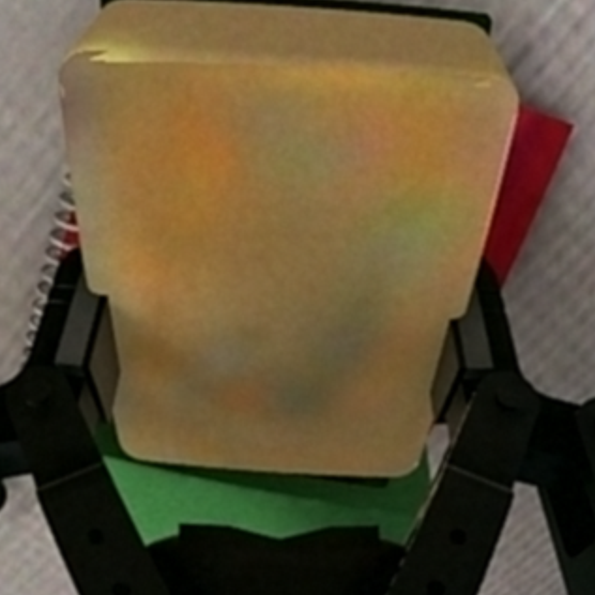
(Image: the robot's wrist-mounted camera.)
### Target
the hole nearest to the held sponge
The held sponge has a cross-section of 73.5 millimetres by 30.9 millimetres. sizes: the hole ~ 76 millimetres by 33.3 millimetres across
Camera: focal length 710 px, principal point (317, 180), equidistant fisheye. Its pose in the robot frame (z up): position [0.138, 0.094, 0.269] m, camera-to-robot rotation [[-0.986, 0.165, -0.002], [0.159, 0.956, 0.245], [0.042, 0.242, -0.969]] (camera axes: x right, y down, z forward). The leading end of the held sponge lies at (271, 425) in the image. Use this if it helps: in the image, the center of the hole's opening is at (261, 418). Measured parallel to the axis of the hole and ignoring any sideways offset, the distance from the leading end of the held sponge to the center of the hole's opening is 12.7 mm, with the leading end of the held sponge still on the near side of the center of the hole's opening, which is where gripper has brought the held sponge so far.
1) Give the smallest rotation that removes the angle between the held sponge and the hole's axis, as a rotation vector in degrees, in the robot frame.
[-2, -5, -13]

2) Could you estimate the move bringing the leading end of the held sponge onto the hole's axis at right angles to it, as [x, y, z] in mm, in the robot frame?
[-1.2, -3.7, -10.6]

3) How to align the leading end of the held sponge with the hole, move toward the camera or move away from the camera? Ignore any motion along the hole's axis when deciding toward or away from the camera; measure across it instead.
away

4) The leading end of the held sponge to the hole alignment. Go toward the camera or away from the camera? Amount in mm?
away, 11 mm

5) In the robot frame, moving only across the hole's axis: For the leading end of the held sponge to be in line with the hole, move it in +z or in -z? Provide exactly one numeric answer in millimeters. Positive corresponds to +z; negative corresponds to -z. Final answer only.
-11

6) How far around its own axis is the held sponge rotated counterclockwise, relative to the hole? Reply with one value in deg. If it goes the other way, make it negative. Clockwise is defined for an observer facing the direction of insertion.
-1

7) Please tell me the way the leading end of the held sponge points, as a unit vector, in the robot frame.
[0.21, 0.92, -0.34]

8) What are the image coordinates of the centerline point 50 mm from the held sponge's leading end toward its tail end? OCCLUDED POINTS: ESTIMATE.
(277, 285)

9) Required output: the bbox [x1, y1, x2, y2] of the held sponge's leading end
[131, 372, 407, 479]

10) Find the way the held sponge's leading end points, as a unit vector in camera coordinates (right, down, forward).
[-0.07, 0.83, 0.56]

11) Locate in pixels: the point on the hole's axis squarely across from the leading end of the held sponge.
(273, 392)

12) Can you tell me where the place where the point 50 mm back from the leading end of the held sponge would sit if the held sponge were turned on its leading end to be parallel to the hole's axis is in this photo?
(334, 294)

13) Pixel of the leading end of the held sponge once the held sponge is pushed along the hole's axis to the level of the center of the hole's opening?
(258, 451)
